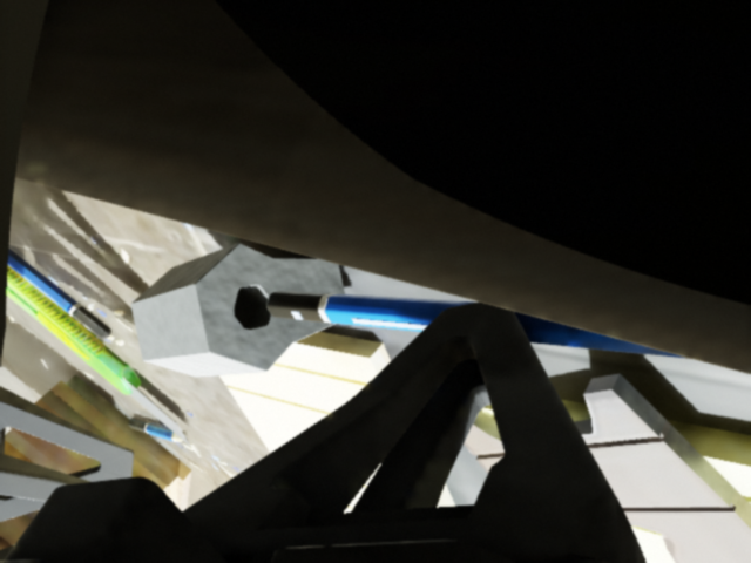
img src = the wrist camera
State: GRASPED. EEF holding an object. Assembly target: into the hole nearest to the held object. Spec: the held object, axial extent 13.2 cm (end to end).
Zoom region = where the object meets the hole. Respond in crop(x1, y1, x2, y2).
crop(200, 240, 350, 390)
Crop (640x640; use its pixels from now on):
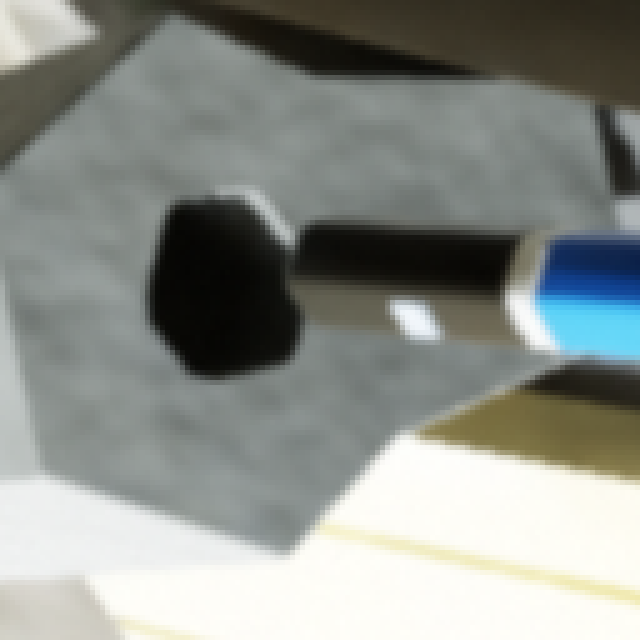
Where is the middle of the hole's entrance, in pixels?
(230, 285)
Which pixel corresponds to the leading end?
(318, 269)
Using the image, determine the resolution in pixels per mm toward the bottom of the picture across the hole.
14.3
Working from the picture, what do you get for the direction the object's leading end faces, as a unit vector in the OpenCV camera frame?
[-0.73, -0.03, 0.68]
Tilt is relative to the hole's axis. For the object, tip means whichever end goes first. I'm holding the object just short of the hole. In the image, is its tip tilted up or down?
Up
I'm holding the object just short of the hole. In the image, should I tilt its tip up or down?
Down
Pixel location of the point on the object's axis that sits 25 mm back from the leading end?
(573, 289)
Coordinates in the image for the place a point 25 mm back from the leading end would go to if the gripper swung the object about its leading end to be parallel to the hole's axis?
(528, 224)
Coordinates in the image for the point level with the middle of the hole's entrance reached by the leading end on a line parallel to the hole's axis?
(251, 283)
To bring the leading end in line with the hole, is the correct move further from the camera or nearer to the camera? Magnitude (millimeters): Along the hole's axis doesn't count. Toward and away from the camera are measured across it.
nearer, 1.6 mm
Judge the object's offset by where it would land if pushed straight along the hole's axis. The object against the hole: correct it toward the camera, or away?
toward the camera
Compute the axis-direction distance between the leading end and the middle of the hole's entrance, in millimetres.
9.2 mm
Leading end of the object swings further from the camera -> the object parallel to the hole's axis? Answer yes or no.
yes
